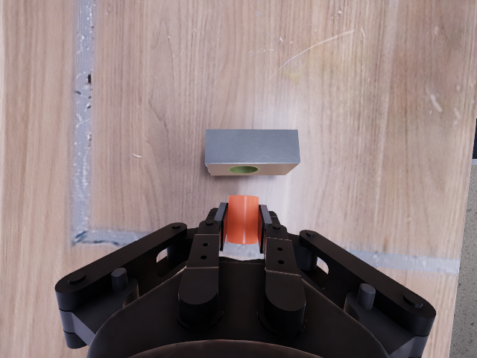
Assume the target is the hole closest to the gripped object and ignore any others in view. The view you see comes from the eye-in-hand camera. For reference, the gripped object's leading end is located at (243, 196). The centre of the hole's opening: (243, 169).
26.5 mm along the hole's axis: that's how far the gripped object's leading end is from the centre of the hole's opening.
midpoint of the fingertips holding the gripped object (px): (242, 217)
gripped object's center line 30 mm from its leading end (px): (242, 234)
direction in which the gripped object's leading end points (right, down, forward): [0.05, -0.98, 0.18]
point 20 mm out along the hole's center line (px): (244, 191)
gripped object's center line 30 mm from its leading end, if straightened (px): (244, 234)
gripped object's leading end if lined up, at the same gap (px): (244, 198)
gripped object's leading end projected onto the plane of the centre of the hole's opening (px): (243, 165)

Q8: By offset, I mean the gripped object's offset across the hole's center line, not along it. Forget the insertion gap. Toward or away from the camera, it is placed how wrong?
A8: Too much toward the camera

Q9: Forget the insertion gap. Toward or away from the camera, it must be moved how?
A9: Away from the camera

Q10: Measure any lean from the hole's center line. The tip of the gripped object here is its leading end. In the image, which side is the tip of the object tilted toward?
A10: Right

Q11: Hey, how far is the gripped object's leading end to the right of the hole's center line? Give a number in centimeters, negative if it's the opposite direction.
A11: 0.0
